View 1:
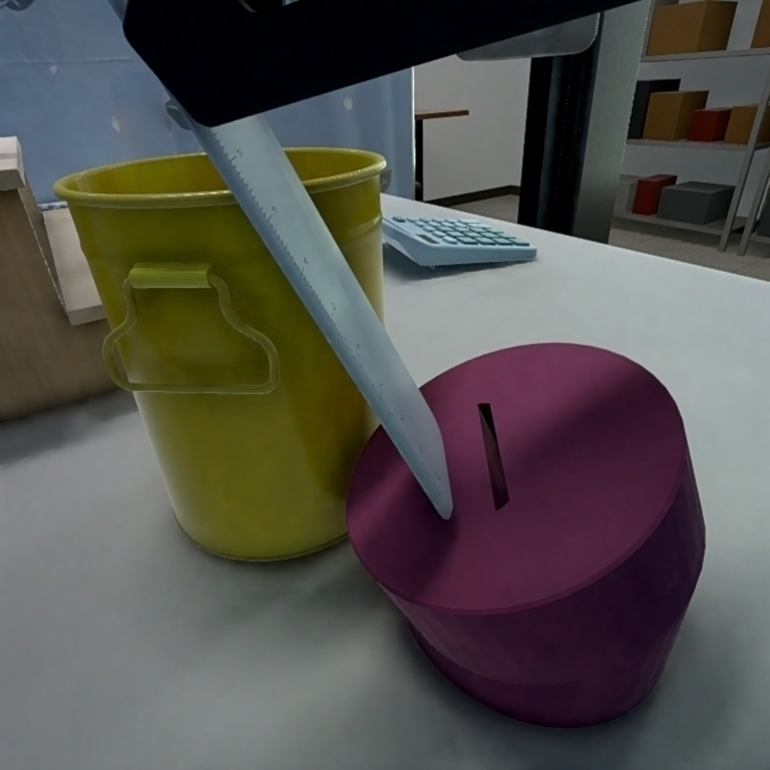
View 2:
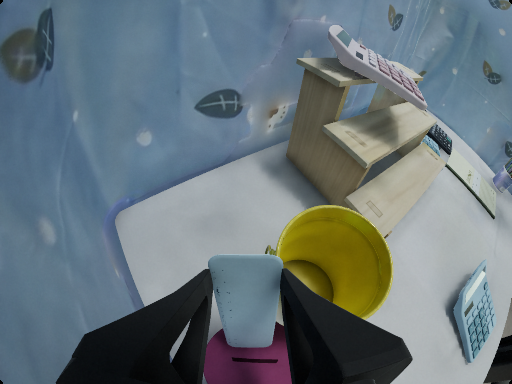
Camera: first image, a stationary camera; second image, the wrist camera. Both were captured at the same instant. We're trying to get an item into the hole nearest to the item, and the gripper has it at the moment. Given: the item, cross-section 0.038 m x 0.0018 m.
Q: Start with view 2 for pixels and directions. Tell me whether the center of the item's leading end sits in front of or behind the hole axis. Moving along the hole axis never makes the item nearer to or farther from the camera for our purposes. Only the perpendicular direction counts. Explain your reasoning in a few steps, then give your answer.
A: View 2: leading end at (249, 347), hole at (254, 360)
View 1: leading end at (446, 475), hole at (492, 449)
Let g be the gap along the axis, d the offset away from view 2's camera, and s the offset to the right in view 2
s ≈ -2.8 mm
In view 2 it looks 13.2 mm out along the axis: 0.3 g + 0.95 d + 0.02 s = 13.2
In view 1 it looks -1.0 mm out along the axis: 0.73 g + 0.03 d + 0.68 s = -1.0
Solving: g = 0.7 mm, d = 13.7 mm
So: Behind
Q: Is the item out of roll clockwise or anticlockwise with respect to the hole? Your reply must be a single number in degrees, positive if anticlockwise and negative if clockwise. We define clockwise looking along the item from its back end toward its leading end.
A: 4
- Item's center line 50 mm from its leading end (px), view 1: (356, 324)
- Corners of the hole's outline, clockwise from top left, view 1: (477, 404), (489, 400), (510, 506), (495, 510)
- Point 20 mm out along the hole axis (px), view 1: (464, 395)
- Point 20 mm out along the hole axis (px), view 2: (253, 353)
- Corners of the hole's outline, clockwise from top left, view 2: (231, 357), (278, 359), (278, 363), (230, 361)
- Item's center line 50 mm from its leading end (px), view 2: (248, 323)
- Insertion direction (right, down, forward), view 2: [0.02, 0.88, 0.48]
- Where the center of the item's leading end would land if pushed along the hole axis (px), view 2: (249, 347)
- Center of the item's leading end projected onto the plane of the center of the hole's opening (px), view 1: (447, 476)
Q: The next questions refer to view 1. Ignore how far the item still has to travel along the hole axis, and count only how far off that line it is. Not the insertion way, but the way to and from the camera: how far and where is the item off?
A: 1.2 mm too close to the camera
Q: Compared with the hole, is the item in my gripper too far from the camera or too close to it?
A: It's too close to the camera.
